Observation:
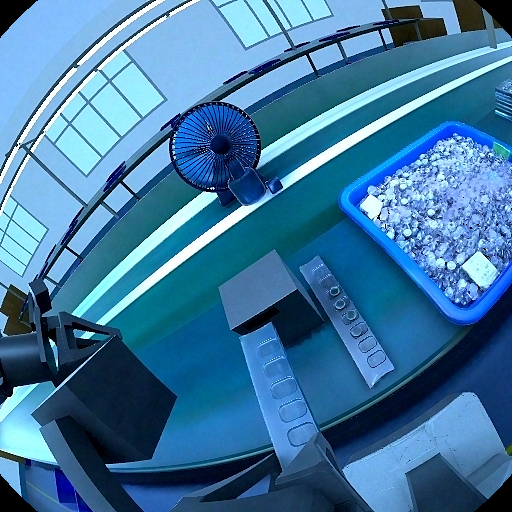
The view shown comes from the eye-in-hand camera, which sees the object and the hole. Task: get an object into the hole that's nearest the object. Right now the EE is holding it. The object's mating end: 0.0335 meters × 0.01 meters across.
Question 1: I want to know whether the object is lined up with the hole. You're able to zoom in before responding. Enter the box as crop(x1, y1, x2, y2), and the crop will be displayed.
crop(170, 280, 350, 460)
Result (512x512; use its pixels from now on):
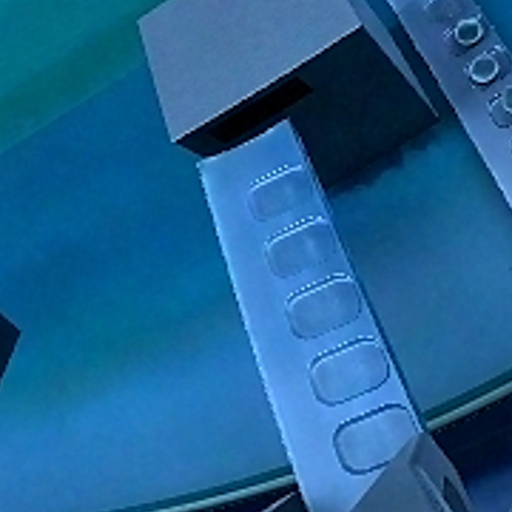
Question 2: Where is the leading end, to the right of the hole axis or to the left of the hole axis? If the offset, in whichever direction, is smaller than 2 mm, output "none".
left
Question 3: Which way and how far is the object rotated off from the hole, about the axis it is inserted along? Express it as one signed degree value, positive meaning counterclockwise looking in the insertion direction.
-9.9°
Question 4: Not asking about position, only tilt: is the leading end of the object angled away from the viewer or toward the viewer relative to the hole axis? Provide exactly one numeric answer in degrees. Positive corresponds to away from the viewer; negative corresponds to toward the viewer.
7.9
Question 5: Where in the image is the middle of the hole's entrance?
[259, 111]
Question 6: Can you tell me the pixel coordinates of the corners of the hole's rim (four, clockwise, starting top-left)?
[204, 132], [296, 75], [314, 90], [225, 144]
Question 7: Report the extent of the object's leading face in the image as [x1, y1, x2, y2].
[196, 117, 298, 175]
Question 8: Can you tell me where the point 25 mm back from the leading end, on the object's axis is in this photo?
[269, 208]
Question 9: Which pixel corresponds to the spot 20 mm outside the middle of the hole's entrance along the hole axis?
[279, 160]
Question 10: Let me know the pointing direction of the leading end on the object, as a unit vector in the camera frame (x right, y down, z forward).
[-0.26, -0.53, 0.80]
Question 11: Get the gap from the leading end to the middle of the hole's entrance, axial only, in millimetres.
11.1
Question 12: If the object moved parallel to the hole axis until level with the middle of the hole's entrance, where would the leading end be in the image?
[237, 120]
